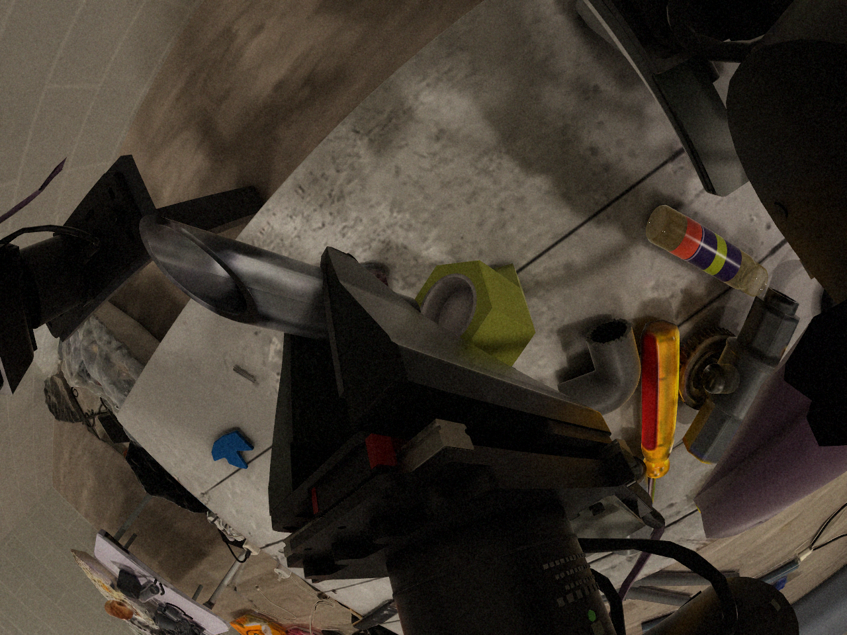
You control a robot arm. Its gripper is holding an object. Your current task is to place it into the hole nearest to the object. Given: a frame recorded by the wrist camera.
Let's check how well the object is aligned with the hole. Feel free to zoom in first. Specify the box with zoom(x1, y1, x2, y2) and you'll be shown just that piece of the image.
zoom(210, 100, 550, 440)
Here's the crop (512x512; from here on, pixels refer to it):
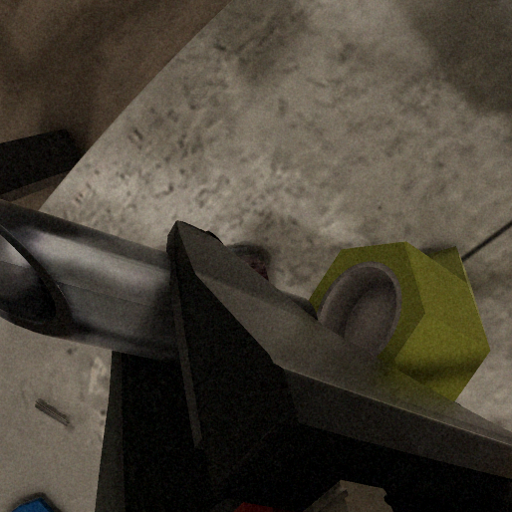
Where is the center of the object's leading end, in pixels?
[287, 339]
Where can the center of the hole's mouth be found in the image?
[355, 314]
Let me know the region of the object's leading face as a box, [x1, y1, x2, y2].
[258, 295, 319, 384]
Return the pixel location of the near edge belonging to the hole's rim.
[390, 328]
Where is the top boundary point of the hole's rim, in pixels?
[376, 267]
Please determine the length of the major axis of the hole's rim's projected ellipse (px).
103 px
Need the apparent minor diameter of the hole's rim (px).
70 px
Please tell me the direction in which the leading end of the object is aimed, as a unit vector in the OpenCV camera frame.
[0.71, 0.21, 0.68]
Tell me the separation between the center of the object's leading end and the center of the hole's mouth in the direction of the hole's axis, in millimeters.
6 mm
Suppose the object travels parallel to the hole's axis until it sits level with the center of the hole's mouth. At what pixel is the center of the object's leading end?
[301, 345]
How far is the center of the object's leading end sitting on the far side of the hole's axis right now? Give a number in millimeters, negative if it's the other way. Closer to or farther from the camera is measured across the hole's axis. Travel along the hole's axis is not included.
15
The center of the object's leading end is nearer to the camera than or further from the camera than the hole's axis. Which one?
Further
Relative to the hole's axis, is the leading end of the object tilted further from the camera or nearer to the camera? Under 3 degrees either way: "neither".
neither
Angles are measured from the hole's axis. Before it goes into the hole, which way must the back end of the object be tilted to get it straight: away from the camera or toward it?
The back end must be tilted 2° away from the camera.
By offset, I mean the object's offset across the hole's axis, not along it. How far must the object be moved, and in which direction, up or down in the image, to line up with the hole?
14 mm up
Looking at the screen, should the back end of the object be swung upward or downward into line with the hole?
upward
